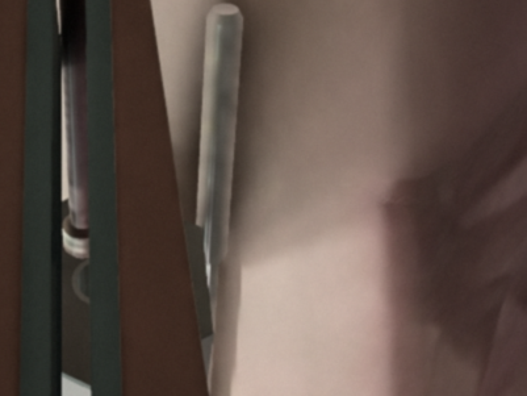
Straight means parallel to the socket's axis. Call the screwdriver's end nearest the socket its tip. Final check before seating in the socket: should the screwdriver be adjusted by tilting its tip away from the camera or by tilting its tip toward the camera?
It should be adjusted by tilting its tip 11° away from the camera.

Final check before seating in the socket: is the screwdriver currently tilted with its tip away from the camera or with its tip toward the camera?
It is tilted with its tip 11° toward the camera.

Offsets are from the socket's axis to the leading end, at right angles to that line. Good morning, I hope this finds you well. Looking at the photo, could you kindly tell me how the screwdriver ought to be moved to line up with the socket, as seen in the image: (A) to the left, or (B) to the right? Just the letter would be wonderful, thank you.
B

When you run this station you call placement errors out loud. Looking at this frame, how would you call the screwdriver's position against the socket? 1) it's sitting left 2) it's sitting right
1

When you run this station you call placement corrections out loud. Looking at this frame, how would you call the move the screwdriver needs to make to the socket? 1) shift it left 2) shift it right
2
